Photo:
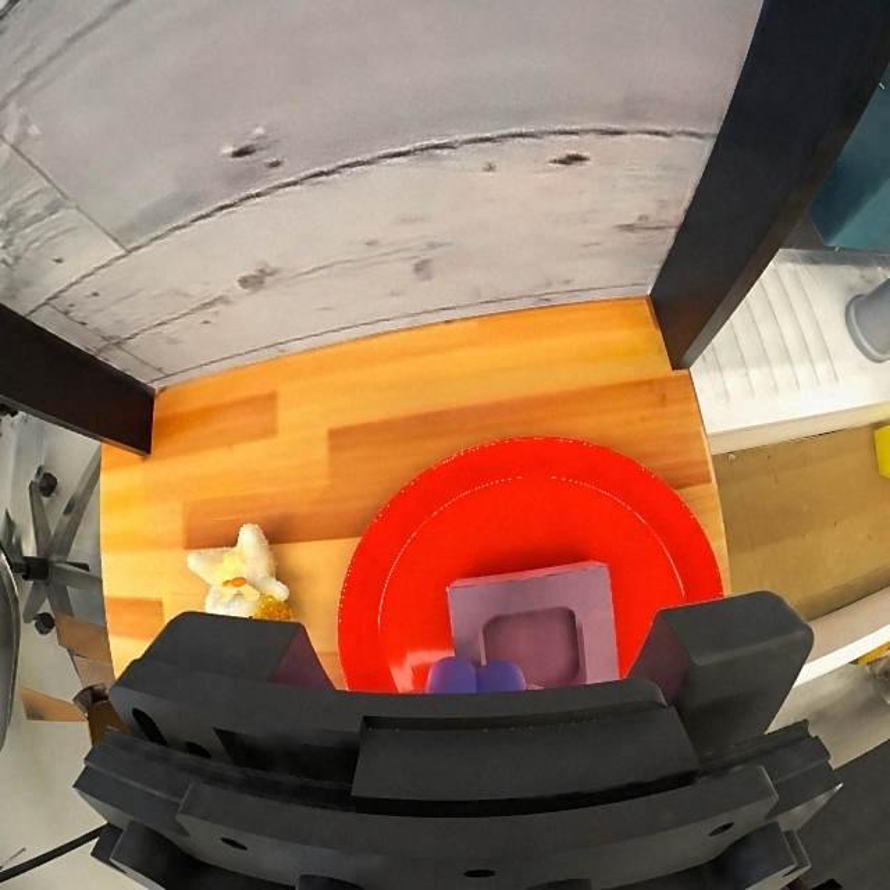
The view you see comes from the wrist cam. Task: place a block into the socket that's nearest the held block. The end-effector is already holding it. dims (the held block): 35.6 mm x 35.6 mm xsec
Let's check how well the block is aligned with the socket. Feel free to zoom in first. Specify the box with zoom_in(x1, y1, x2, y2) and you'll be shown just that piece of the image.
zoom_in(300, 440, 680, 820)
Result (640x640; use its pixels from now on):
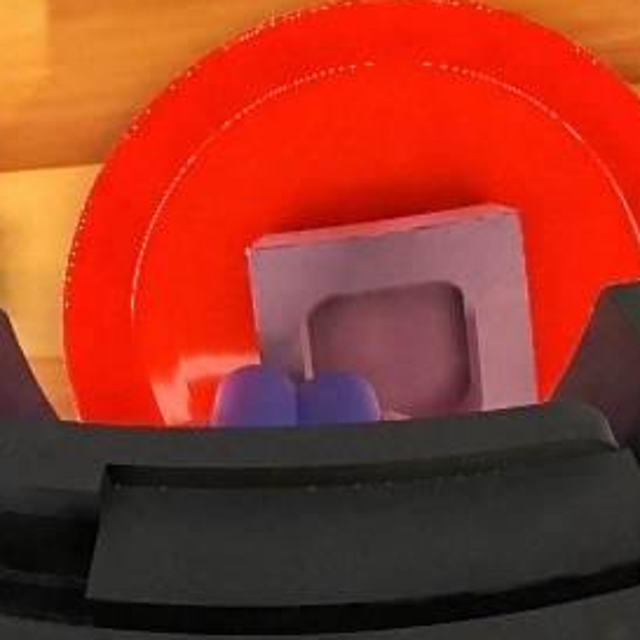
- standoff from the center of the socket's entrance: 9.6 mm

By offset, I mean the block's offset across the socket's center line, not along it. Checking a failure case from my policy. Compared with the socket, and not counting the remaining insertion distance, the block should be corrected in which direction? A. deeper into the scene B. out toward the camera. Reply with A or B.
B

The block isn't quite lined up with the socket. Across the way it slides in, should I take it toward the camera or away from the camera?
toward
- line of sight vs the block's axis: 26.5°

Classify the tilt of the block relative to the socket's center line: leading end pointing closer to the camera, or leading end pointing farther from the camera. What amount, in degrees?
5.7° closer

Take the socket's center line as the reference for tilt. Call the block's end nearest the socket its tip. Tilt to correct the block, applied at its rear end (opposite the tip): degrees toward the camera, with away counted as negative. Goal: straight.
5.7°
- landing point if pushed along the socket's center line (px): (295, 422)
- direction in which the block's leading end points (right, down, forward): [0.05, 0.11, 0.99]

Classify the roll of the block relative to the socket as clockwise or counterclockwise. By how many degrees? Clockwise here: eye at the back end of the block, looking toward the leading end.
12.5° clockwise

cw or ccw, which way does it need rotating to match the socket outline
ccw

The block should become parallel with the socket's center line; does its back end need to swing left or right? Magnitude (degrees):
5.8° left
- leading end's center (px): (292, 435)
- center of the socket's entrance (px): (393, 370)
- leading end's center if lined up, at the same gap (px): (395, 381)
